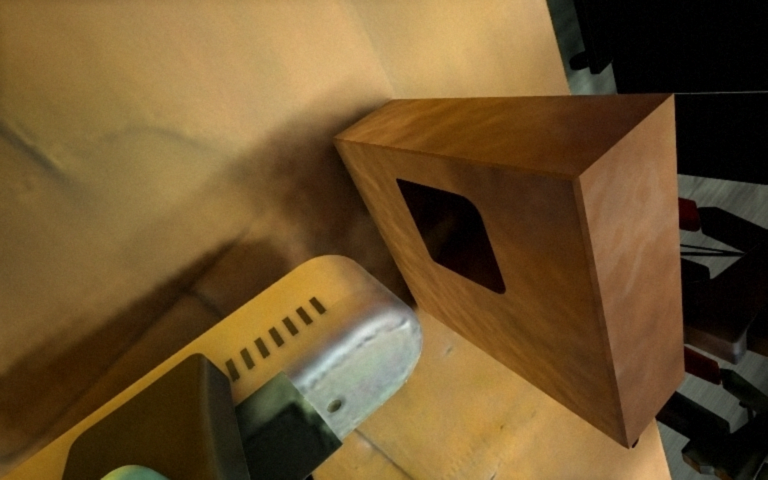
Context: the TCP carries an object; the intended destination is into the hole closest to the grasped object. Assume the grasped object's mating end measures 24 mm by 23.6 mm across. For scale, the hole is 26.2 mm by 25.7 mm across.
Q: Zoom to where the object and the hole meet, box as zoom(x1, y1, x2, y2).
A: zoom(140, 60, 520, 440)
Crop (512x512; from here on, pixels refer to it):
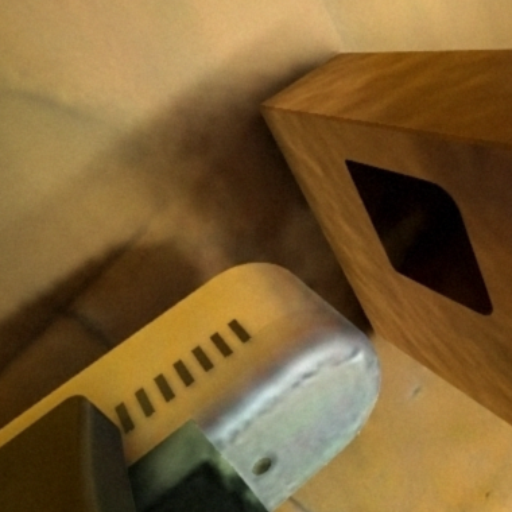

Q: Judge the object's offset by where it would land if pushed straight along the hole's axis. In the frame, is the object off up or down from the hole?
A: down

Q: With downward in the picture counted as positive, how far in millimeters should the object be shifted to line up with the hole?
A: -2 mm

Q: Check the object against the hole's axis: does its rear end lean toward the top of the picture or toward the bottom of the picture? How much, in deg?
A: 1.0° up

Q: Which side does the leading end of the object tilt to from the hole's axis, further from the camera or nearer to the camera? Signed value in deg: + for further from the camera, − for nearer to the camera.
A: -0.5

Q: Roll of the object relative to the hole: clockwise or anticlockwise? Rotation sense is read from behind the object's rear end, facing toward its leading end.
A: Clockwise

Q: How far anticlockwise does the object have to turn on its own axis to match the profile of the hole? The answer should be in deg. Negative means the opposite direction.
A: +7.8

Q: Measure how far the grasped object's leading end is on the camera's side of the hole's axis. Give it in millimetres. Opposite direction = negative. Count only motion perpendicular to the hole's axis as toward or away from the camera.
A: -2

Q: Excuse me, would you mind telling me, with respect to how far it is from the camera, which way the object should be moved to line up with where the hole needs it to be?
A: Nearer the camera

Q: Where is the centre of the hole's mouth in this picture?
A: (416, 236)

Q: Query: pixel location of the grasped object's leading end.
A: (337, 315)

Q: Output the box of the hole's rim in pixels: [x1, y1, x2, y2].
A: [342, 157, 498, 323]

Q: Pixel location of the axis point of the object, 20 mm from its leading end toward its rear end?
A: (231, 400)

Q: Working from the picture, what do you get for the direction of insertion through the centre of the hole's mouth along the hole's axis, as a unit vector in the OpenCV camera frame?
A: [0.76, -0.59, 0.29]

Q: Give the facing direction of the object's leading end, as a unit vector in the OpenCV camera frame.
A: [0.77, -0.57, 0.28]

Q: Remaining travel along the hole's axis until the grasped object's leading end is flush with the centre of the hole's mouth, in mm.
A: 18 mm

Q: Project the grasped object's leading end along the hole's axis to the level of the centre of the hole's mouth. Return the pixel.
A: (419, 247)

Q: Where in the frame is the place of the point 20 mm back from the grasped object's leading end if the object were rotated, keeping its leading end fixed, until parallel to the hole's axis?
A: (233, 402)
